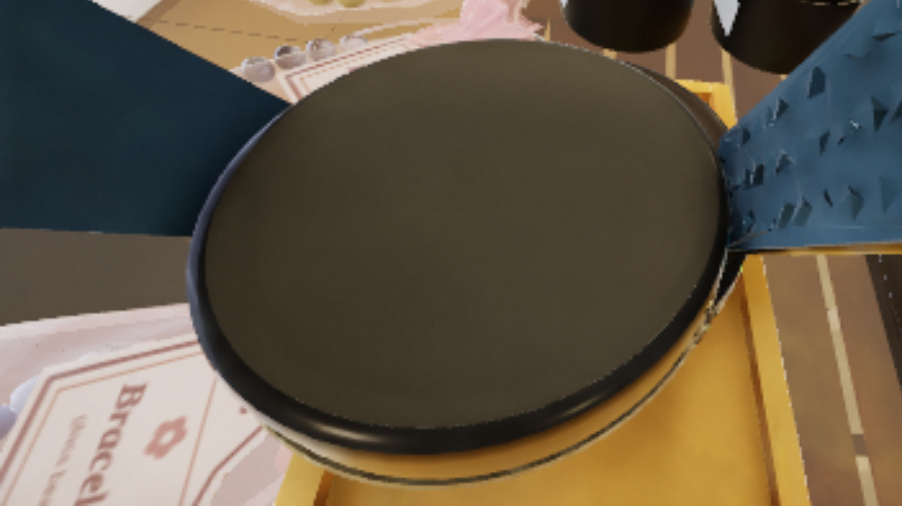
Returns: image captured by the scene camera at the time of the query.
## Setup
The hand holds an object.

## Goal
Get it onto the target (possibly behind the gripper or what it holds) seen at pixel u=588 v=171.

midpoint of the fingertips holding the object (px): (509, 182)
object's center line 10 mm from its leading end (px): (499, 168)
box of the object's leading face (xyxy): [221, 75, 722, 488]
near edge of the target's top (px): (609, 362)
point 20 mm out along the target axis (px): (593, 99)
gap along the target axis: 7.0 mm
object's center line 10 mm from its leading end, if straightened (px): (498, 176)
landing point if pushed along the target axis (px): (510, 231)
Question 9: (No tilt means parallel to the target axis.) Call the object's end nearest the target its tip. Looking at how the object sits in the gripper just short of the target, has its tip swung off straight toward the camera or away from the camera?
Its tip has swung 8° toward the camera.
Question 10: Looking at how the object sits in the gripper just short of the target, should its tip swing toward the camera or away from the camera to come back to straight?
Its tip should swing 8° away from the camera.
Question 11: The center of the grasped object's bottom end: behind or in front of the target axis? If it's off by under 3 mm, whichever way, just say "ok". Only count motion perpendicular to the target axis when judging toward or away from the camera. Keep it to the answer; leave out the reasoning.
in front
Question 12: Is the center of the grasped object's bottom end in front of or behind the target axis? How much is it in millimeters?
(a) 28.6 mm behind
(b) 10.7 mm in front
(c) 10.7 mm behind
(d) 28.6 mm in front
b
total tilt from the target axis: 8°
